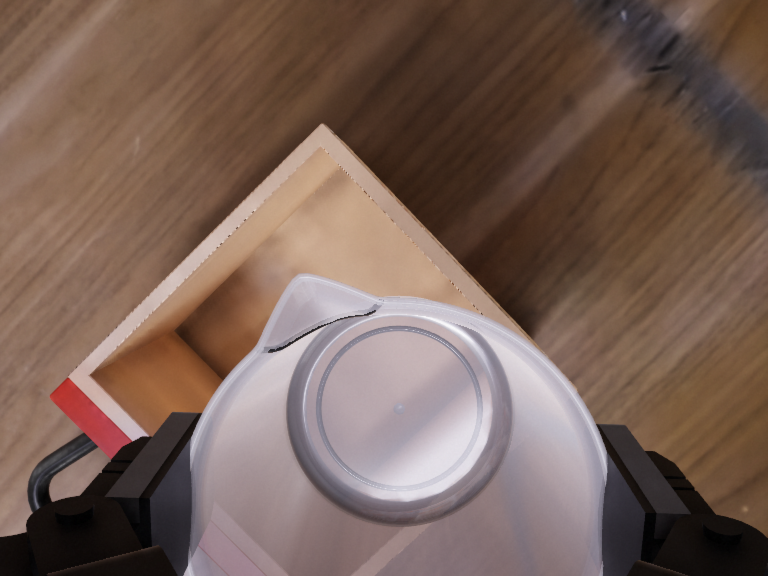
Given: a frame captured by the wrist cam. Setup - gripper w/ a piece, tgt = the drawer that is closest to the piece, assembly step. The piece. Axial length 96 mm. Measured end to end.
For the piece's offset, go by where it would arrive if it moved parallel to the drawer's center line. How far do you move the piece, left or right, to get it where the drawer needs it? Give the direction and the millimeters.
24.8 mm left
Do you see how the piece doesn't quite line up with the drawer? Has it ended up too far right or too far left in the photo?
It's ended up too far right.
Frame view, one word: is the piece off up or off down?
down
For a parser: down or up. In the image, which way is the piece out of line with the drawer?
down
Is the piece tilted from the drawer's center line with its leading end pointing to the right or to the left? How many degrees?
0°
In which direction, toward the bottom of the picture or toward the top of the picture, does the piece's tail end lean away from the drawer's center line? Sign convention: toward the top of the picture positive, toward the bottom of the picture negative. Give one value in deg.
4
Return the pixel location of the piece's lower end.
(399, 408)
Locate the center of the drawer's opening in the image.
(319, 382)
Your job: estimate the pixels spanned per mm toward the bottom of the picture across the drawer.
3.2
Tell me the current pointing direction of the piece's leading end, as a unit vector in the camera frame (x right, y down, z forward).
[0.03, -0.04, 1.00]
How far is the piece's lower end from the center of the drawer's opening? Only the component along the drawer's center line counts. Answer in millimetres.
Can't tell exactly when looking along the axis: probably 5 to 30 mm. A side view would help.
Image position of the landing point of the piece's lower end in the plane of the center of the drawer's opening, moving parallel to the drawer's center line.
(399, 400)
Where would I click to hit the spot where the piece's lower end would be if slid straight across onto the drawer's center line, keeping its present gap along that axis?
(315, 389)
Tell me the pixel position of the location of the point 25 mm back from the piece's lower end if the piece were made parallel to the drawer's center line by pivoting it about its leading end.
(397, 432)
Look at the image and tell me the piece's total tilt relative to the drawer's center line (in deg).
4°
